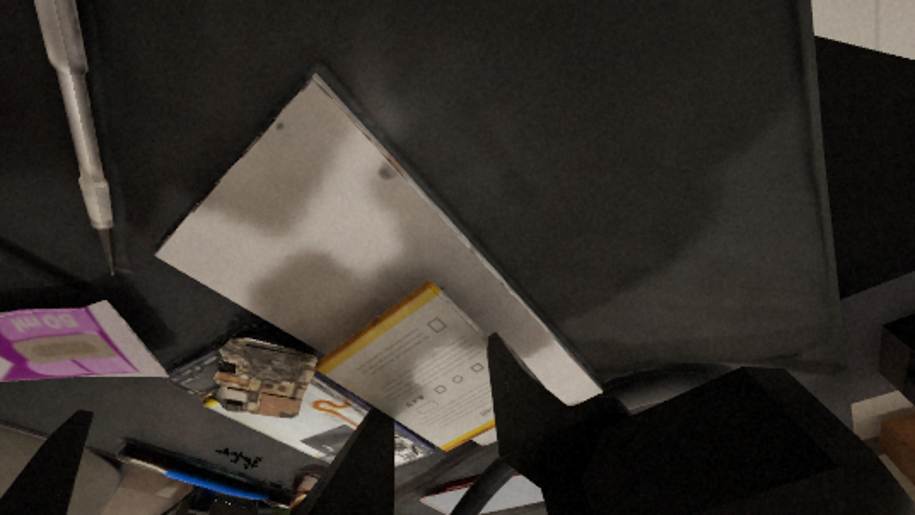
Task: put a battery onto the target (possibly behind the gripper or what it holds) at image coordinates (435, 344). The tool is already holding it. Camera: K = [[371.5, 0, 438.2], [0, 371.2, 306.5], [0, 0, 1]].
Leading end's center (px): (439, 378)
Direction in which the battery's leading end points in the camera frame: [-0.06, -0.61, 0.79]
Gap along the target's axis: 0.020 m
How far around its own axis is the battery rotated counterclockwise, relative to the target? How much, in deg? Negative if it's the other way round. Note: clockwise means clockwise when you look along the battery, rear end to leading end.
0
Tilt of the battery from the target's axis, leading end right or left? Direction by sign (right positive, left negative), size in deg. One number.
-1
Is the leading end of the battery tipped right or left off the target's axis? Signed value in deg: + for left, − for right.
1
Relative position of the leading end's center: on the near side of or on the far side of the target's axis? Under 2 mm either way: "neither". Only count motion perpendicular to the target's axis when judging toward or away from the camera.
neither
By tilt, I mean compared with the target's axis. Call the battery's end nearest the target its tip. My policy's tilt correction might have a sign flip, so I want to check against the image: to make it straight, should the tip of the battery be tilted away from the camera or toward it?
The tip should be tilted toward the camera.
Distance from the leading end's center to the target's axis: 0.001 m
